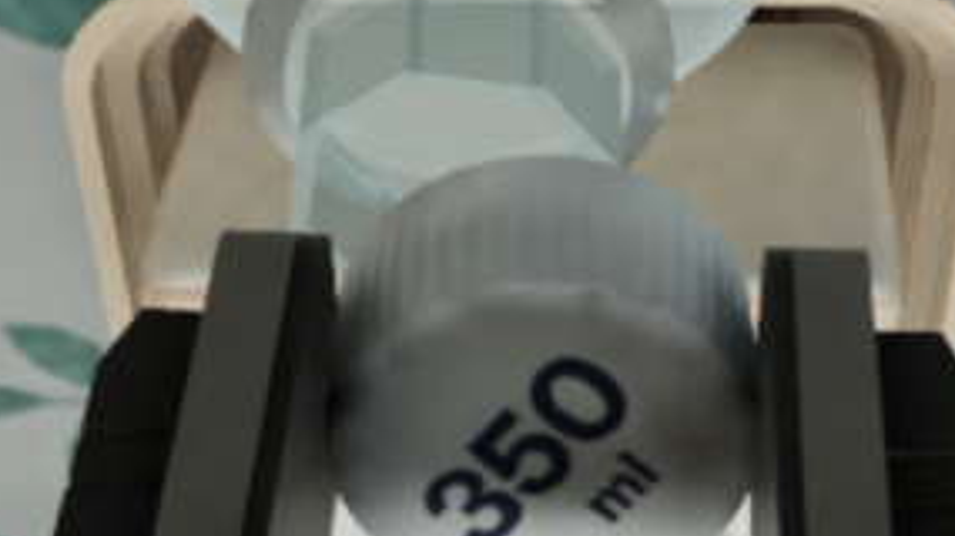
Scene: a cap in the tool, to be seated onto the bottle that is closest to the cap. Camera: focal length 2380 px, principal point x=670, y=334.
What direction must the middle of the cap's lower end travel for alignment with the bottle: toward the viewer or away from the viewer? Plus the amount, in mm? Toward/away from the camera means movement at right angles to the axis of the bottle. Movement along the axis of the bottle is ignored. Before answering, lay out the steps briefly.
Leading end at x=544, y=322, bottle at x=454, y=200
Gap along the axis ≈ 5.4 mm
Pushed straight on, it lands at x=544, y=269
Its miss has a component of 66.2 px away from the viewer
Scale that way ≈ 9.93 px/mm
Offset = 66.2 / 9.93 = 6.7 mm
=> 6.7 mm toward
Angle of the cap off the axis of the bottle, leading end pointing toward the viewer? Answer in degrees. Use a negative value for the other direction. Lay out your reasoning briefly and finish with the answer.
If it were straight, the cap would be seen about 46° from end-on
It's seen about 39° from end-on
Its rear end leans 46 - 39 = 7° toward the viewer, so its leading end points away from the viewer
=> -7
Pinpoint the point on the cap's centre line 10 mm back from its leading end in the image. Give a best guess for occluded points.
x=545, y=414
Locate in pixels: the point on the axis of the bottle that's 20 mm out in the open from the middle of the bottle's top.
x=445, y=412
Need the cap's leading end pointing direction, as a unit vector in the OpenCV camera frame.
[-0.04, -0.63, 0.77]
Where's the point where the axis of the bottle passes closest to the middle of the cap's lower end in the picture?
x=452, y=254
